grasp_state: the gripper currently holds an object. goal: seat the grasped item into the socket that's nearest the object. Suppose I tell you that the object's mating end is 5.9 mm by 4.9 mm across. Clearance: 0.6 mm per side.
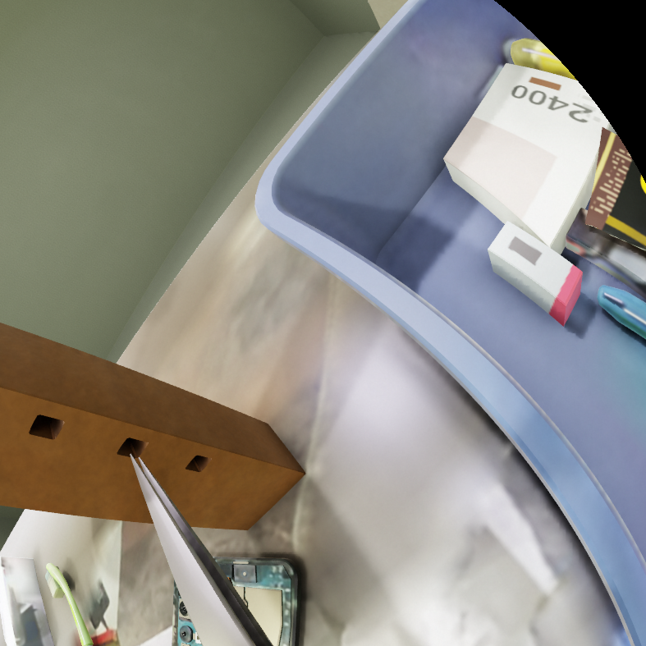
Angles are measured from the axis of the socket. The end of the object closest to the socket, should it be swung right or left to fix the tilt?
It should be swung right.
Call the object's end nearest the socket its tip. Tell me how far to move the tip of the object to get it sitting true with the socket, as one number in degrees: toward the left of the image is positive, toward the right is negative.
-3°
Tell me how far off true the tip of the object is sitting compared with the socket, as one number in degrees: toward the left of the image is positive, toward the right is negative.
3°
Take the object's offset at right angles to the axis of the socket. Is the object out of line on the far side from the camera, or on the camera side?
On the camera side, 2.7 mm.
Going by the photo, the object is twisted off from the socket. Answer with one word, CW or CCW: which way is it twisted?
CW
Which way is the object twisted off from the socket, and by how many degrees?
Clockwise, 10°
